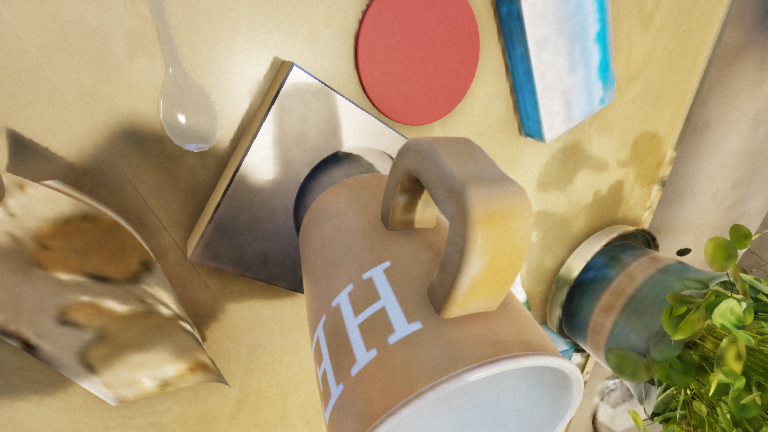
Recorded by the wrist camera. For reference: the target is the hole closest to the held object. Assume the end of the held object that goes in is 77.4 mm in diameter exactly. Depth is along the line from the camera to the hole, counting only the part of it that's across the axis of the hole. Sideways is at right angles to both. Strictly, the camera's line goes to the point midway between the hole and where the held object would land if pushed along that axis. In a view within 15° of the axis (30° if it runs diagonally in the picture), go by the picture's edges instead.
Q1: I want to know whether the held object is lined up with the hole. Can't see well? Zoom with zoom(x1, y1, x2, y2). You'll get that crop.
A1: zoom(230, 32, 630, 432)
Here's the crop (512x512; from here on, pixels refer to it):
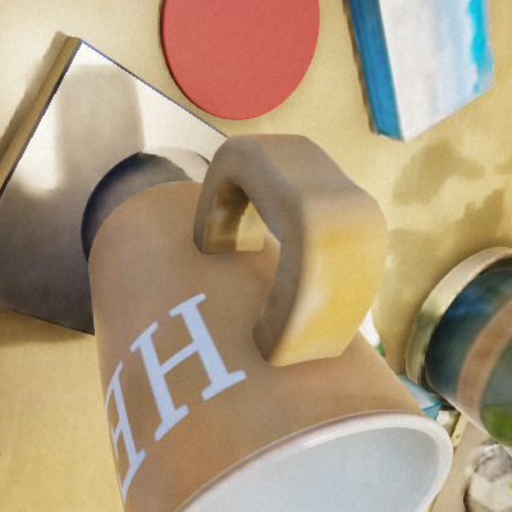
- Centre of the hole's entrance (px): (161, 226)
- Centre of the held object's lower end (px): (171, 252)
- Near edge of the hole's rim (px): (107, 172)
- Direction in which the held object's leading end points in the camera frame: [-0.32, -0.55, 0.77]
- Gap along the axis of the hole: 0.0179 m
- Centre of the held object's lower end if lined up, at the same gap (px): (176, 240)
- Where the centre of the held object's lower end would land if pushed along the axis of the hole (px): (157, 237)
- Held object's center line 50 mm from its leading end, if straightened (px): (222, 304)
